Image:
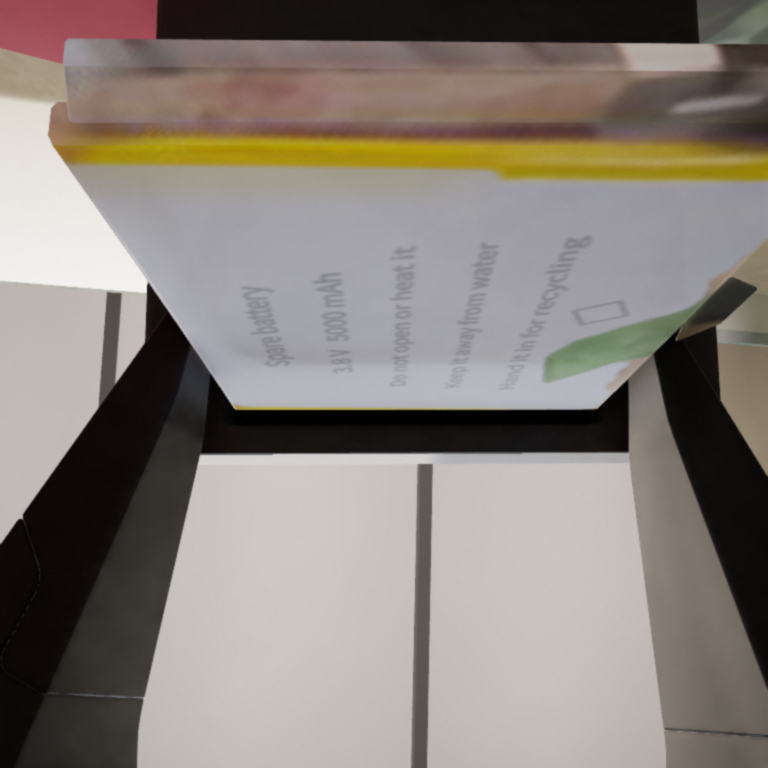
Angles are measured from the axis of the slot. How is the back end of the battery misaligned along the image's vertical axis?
Tilted up
